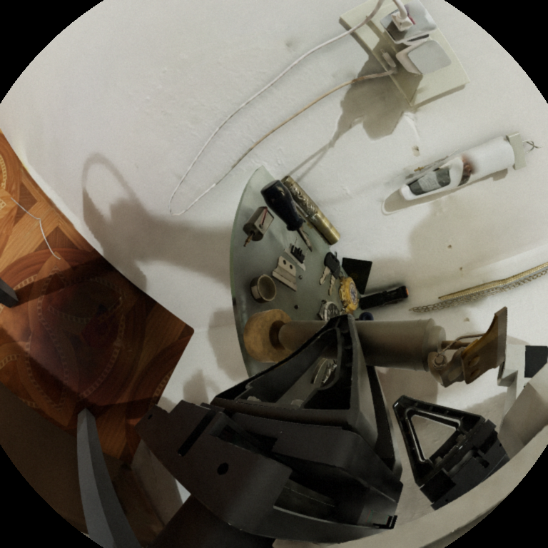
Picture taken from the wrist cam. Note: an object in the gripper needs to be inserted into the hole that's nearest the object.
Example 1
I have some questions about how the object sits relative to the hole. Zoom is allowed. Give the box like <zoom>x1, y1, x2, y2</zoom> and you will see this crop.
<zoom>240, 270, 340, 370</zoom>
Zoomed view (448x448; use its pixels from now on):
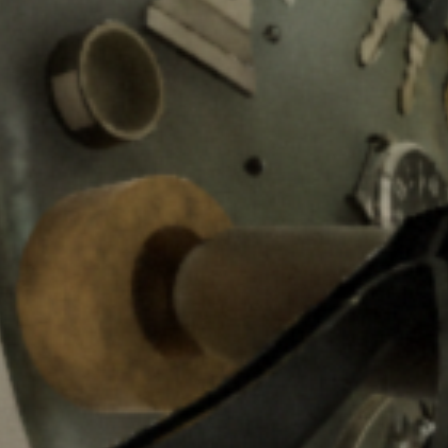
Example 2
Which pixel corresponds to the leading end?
(219,291)
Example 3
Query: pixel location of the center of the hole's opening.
(180,292)
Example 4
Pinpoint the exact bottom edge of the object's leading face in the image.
(221,346)
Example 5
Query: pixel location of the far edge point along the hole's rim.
(223,287)
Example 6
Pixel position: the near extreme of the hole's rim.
(131,297)
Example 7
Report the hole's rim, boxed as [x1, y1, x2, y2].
[131, 224, 224, 361]
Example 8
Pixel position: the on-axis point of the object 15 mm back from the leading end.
(275,298)
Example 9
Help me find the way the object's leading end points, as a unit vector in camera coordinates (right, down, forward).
[-0.53, 0.15, 0.83]
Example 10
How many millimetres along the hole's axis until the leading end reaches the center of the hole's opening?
6.2 mm
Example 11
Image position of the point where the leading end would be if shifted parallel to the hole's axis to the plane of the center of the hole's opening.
(191,295)
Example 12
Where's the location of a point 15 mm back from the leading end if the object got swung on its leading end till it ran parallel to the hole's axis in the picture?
(292,282)
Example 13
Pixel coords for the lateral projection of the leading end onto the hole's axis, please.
(208,289)
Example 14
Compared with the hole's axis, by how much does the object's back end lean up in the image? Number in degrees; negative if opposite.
-8
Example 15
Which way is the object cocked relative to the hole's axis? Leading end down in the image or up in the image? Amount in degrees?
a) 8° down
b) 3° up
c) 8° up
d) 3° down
c
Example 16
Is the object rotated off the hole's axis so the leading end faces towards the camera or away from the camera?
Away
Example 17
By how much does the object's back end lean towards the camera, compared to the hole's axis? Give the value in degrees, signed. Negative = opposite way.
16
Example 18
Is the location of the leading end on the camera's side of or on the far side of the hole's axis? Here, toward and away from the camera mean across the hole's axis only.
Far side
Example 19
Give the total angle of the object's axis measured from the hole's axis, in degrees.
18
